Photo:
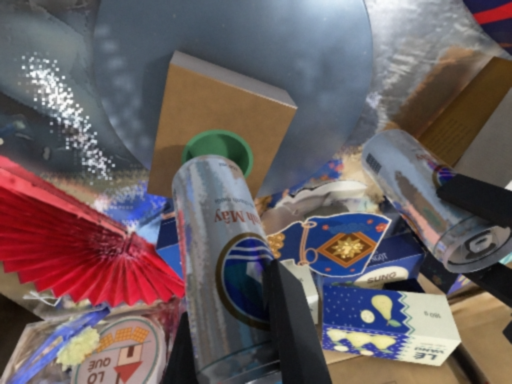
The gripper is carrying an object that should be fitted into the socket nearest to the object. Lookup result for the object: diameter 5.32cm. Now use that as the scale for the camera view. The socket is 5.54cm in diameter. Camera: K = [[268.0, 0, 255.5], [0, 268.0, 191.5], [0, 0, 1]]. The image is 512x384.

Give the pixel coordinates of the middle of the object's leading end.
[207, 177]

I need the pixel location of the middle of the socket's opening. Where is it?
[218, 162]

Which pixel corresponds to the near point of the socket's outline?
[217, 133]

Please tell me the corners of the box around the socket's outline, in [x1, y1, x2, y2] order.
[185, 133, 249, 187]

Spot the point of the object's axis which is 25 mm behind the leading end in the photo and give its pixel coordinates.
[213, 202]

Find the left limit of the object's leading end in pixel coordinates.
[175, 181]

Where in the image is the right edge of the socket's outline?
[249, 162]

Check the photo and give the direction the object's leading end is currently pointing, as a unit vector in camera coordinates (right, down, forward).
[-0.29, -0.73, 0.62]

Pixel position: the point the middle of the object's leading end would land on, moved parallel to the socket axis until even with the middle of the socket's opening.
[207, 154]

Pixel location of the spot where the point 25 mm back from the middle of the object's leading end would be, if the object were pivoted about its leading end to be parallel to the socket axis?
[206, 198]

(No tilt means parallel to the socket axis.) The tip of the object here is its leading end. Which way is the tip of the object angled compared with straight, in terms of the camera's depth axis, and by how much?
Toward the camera, 10°

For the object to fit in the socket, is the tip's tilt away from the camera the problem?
No

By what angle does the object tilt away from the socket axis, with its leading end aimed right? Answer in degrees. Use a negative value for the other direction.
-10

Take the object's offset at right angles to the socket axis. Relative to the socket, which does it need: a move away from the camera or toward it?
away

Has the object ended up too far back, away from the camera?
No
